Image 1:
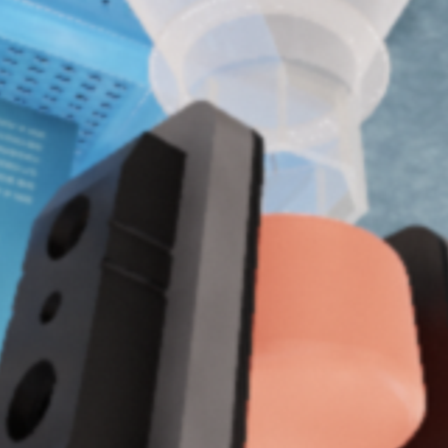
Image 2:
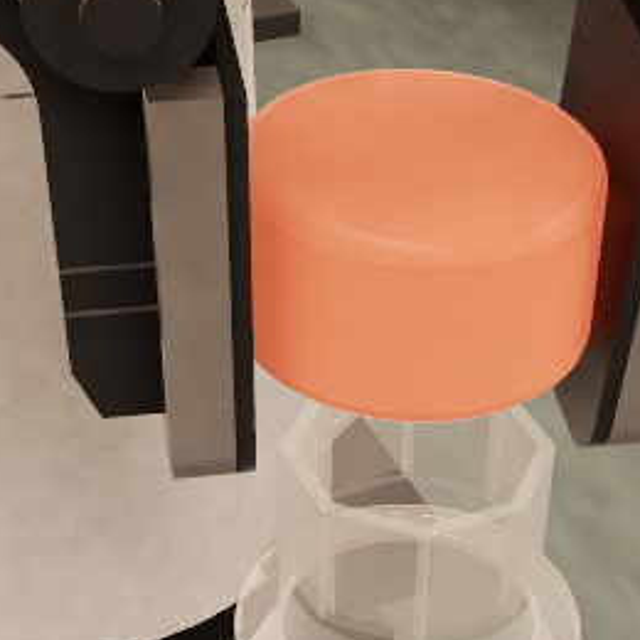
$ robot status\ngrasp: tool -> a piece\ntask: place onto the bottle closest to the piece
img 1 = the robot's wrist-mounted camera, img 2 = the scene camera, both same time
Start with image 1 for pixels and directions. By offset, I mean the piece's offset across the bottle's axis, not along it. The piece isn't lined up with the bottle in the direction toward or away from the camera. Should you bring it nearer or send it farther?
Farther

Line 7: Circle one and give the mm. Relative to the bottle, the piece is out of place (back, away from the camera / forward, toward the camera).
Forward, toward the camera, 2 mm

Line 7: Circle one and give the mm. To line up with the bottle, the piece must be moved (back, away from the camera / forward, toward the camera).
Back, away from the camera, 2 mm
